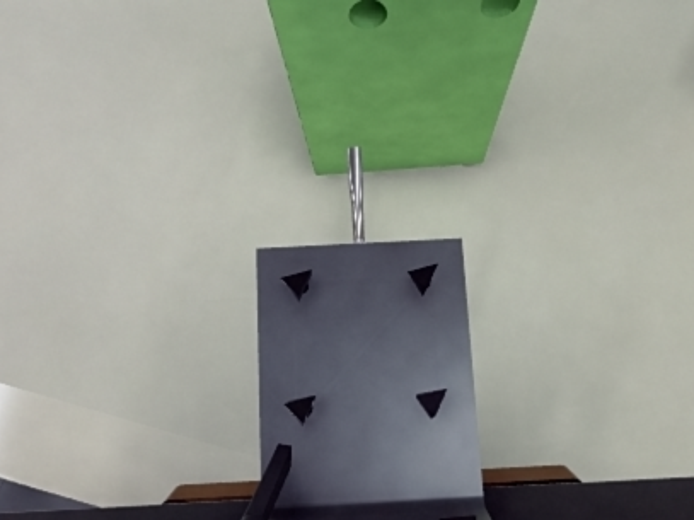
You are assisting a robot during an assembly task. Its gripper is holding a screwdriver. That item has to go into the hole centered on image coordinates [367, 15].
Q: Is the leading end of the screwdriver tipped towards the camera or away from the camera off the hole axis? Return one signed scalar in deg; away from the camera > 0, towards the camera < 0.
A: -20
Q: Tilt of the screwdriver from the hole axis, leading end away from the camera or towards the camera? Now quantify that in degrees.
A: 20 degrees towards
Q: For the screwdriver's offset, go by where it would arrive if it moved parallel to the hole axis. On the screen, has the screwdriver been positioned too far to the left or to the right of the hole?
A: It has been positioned too far to the left.
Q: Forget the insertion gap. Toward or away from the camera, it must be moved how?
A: Toward the camera
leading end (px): [354, 147]
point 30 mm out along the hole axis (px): [375, 140]
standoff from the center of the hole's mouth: 23.3 mm
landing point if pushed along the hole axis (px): [348, 60]
